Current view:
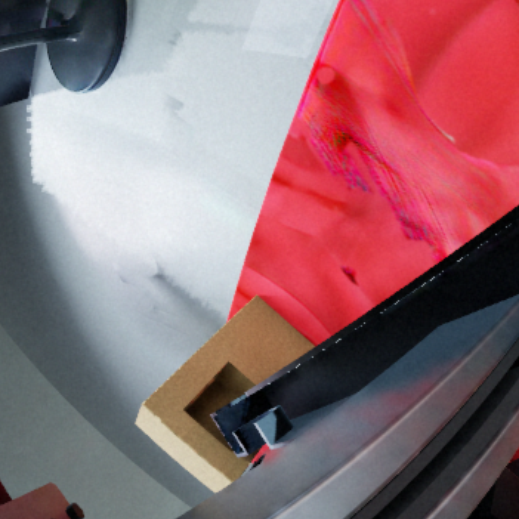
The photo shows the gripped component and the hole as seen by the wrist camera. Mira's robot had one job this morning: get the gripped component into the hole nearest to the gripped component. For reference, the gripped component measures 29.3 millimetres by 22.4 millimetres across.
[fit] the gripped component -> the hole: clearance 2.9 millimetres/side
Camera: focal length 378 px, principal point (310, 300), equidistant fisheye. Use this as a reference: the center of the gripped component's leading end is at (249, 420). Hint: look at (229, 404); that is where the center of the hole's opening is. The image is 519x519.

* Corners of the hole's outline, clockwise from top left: (228, 361), (272, 399), (232, 452), (182, 409)
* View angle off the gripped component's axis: 25°
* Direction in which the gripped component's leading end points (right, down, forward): [-0.51, 0.44, 0.74]
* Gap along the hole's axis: 3.0 mm
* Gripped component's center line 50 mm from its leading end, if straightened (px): (301, 377)
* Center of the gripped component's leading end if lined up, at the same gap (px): (231, 402)
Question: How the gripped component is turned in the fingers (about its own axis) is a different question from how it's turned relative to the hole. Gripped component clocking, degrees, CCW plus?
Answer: -6°
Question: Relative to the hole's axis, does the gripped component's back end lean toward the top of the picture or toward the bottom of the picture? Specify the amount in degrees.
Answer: Down, 7°
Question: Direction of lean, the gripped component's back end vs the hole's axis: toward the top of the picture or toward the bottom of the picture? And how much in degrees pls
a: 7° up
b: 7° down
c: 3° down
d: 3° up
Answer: b
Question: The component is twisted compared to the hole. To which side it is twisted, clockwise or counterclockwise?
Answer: Clockwise
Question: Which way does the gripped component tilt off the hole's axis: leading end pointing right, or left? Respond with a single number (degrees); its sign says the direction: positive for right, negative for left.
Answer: -2
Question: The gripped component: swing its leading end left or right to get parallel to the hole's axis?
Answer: Right
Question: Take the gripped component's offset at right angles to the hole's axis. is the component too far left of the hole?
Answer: no
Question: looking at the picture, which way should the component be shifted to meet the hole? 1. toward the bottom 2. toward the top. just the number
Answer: 2
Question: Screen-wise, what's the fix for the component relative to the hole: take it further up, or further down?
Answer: Take it further up on the screen.
